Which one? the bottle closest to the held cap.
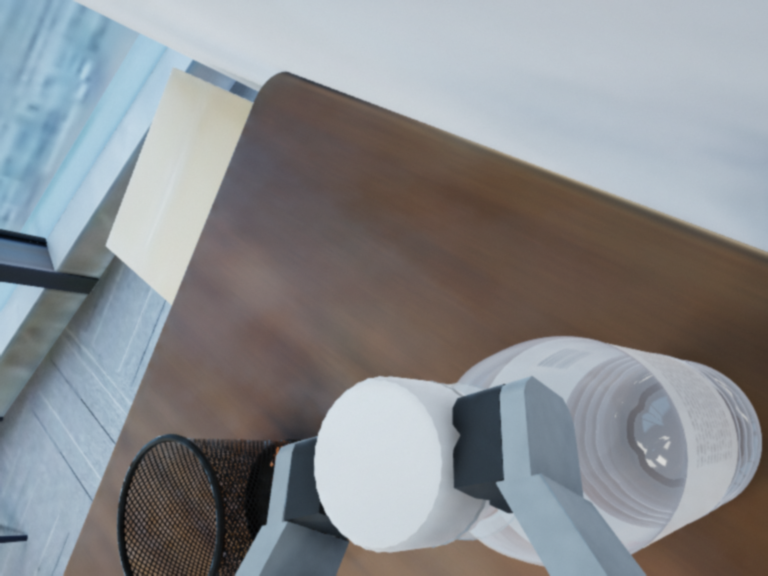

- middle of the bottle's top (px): (457, 460)
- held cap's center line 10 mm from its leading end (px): (400, 461)
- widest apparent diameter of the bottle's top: 156 px
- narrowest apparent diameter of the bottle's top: 129 px
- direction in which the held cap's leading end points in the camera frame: [0.61, 0.20, 0.77]
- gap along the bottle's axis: 14.3 mm
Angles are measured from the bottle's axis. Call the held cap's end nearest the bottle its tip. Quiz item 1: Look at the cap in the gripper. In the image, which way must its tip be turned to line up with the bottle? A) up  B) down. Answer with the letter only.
A
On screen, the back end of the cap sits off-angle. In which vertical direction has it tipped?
Up
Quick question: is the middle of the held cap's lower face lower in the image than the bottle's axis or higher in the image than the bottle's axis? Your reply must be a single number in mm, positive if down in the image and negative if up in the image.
-0.3
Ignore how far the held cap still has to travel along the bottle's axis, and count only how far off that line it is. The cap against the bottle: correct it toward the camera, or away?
away
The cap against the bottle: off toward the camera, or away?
toward the camera
